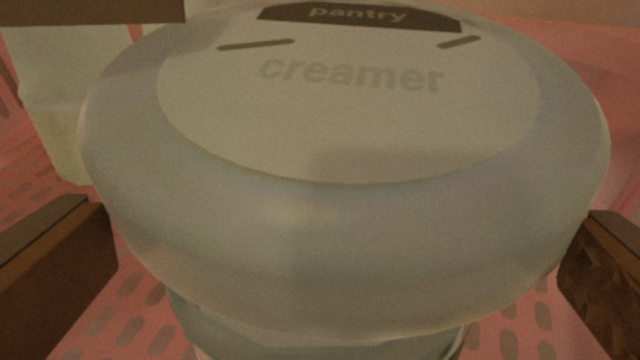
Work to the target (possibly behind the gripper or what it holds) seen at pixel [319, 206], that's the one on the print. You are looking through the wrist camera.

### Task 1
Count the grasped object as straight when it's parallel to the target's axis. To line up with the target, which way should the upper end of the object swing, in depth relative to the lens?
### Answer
Away from the lens
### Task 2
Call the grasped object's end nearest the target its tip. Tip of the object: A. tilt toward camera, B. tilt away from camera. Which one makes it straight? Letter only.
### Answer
A
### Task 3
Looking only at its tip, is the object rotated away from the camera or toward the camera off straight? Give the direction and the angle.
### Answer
Away from the camera, 3°
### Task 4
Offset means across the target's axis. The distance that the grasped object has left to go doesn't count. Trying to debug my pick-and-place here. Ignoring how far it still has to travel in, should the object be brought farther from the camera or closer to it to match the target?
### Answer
Farther
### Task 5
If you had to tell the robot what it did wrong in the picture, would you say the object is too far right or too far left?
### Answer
I'd say it's too far right.
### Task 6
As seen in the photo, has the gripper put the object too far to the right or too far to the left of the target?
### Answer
It has put it too far to the right.
